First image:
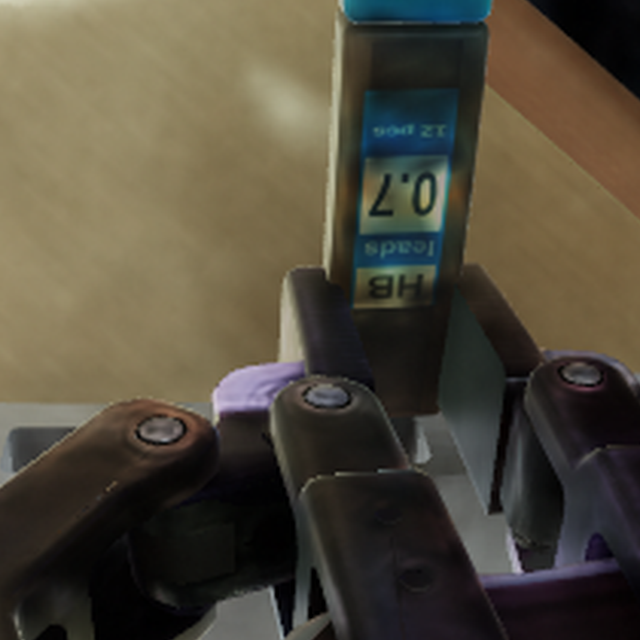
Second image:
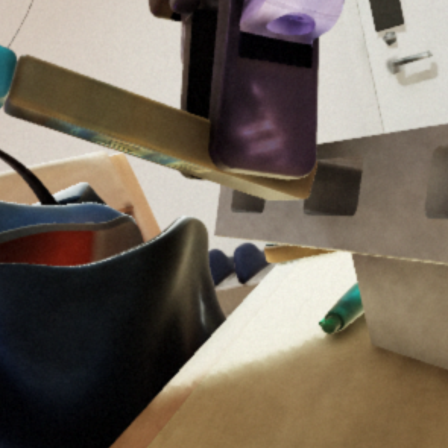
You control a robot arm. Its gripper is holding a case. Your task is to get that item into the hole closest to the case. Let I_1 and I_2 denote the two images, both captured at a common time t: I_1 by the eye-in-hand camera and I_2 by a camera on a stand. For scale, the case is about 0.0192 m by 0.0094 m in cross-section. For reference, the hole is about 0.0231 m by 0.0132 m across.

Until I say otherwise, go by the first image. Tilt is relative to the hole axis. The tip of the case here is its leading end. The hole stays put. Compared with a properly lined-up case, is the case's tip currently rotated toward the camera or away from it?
The tip is rotated 8° away from the camera.

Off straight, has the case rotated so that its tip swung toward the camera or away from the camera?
Away from the camera

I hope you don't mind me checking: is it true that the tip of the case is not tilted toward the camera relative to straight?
Yes

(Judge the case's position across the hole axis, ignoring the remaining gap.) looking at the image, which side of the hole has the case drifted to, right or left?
right

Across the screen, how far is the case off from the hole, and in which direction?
3.3 mm to the right

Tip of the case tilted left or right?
Left

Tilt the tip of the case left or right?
Right
